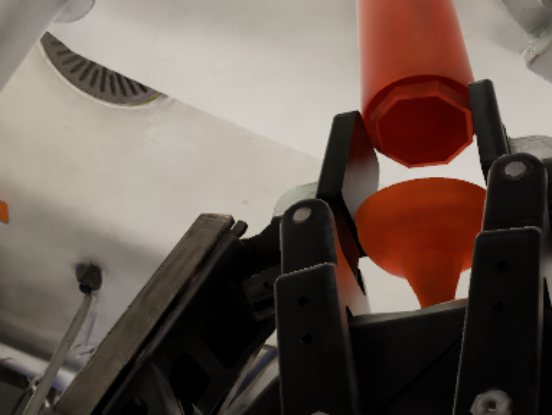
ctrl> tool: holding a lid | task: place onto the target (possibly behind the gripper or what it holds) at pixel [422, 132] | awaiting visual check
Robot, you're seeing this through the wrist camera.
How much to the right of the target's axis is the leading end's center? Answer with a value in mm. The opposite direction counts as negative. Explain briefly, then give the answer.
Leading end at (427, 219), target at (422, 132)
Gap along the axis ≈ 30.6 mm
Pushed straight on, it lands at (423, 134)
Its miss has a component of 0.6 px right
Scale that way ≈ 3.61 px/mm
Offset = 0.6 / 3.61 = 0.2 mm
So: 0.2

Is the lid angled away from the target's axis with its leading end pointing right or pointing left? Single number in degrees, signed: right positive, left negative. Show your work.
Leading end at (427, 219)
20 mm back along its center line: (432, 291)
If it were straight, that would be at (429, 287)
The difference has a component of 2.3 px right
At about 4.5 px/mm, that's 2.3 / 4.5 = 0.5 mm
Its back end leans asin(0.5 / 20) = 1° that way, so its leading end points left
So: -1

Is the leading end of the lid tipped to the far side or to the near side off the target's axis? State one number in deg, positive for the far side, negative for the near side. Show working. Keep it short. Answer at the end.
If it were straight, the lid would be seen about 51° from end-on
It's seen about 56° from end-on
Its back end leans 56 - 51 = 5° to the far side, so its leading end points to the near side
So: -5
